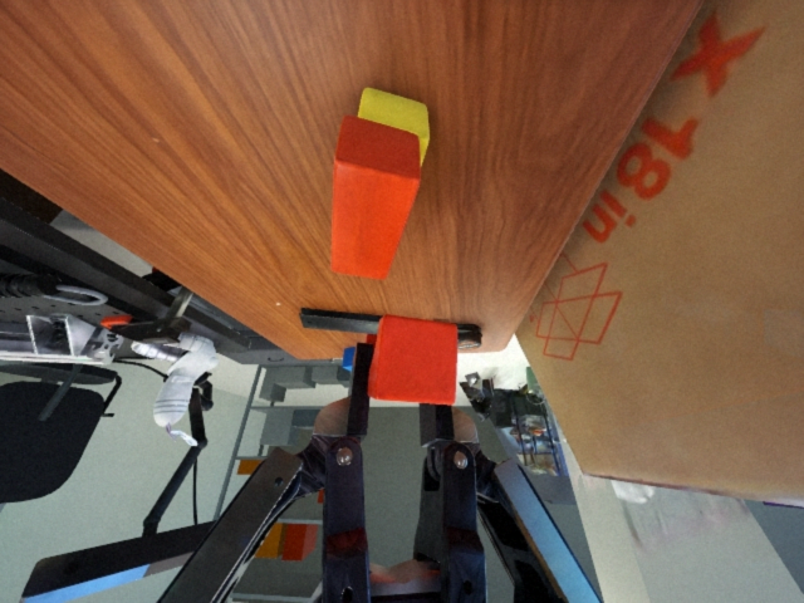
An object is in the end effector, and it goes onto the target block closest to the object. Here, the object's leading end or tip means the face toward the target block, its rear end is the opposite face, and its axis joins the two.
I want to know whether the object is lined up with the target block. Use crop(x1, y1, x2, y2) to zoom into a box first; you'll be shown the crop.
crop(210, 60, 630, 480)
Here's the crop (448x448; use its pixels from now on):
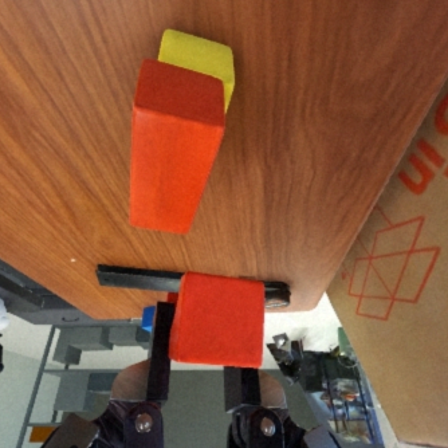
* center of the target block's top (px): (167, 188)
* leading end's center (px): (206, 288)
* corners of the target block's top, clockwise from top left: (131, 106), (227, 129), (189, 236), (128, 227)
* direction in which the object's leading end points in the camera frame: [0.08, -0.95, 0.29]
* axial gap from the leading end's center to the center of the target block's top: 28 mm
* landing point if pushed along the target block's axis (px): (206, 237)
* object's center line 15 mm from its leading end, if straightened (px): (206, 321)
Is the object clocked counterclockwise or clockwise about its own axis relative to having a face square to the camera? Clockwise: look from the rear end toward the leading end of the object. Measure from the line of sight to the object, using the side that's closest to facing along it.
clockwise
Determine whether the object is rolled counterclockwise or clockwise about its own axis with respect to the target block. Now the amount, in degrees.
0.3 degrees clockwise
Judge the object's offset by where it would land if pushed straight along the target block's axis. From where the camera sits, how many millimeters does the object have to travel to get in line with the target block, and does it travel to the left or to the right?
18 mm, to the left
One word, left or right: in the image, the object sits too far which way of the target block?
right
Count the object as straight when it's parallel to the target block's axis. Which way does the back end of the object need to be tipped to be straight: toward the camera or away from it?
The back end needs to be tipped toward the camera.
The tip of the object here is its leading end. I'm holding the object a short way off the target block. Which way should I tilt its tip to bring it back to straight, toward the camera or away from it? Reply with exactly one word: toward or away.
away
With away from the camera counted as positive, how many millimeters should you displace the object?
-32 mm
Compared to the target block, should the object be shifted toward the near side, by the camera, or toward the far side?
Toward the near side, 32 mm.
